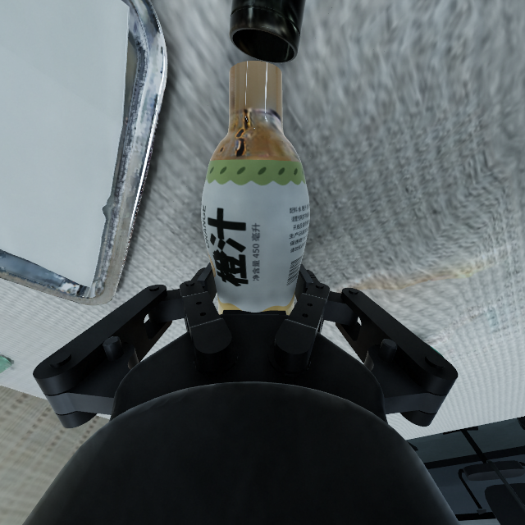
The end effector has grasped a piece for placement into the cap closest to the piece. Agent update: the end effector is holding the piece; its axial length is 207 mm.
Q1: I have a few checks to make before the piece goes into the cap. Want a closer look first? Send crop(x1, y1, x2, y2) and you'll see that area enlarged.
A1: crop(90, 0, 400, 310)
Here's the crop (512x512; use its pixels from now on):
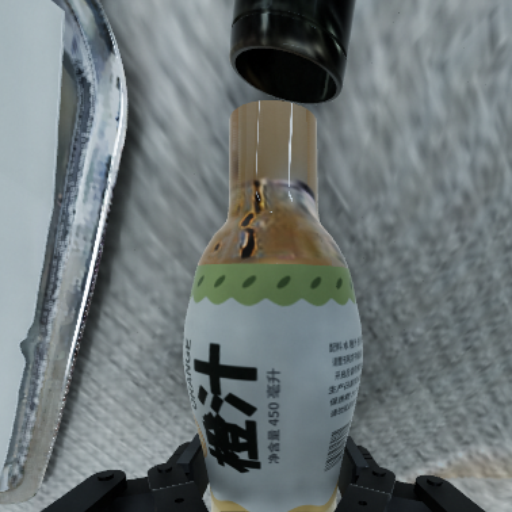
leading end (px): (273, 123)
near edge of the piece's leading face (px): (274, 99)
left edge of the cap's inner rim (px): (234, 64)
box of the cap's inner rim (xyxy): [235, 47, 336, 102]
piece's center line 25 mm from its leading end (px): (273, 223)
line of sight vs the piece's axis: 70.6 deg
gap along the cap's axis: 8.9 mm
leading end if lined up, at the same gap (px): (281, 122)
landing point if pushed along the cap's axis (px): (278, 81)

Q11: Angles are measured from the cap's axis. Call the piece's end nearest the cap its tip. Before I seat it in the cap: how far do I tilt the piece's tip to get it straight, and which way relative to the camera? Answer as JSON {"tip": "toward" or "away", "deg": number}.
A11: {"tip": "toward", "deg": 6.5}

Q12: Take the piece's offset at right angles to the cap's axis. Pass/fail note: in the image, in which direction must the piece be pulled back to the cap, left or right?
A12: Right

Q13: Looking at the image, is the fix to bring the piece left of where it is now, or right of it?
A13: The fix is to bring it right.

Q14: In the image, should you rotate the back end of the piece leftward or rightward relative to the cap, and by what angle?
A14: Leftward, 8.7°

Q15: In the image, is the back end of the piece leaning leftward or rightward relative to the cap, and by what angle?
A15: Rightward, 8.7°
